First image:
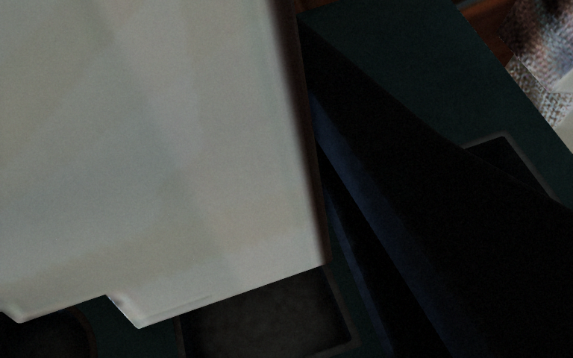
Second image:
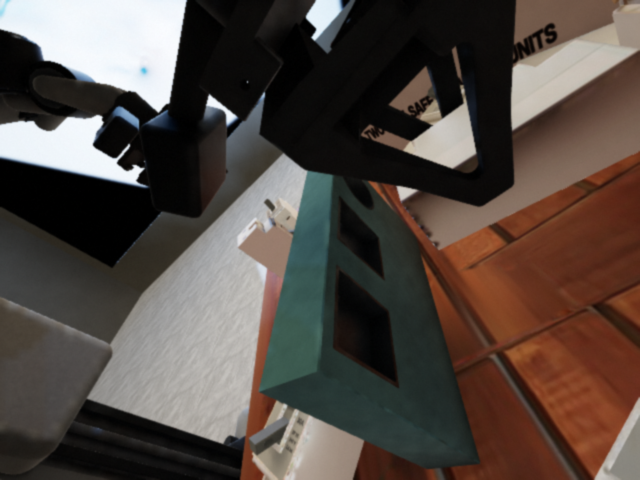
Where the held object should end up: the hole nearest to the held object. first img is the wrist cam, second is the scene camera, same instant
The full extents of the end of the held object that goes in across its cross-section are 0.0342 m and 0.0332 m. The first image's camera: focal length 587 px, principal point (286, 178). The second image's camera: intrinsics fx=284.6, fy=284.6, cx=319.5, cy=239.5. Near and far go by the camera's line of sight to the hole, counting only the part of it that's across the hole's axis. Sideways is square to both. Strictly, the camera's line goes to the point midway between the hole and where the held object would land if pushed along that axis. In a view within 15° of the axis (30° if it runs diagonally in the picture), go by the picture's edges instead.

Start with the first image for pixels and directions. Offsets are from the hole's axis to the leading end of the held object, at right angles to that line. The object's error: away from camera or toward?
Away from the camera.
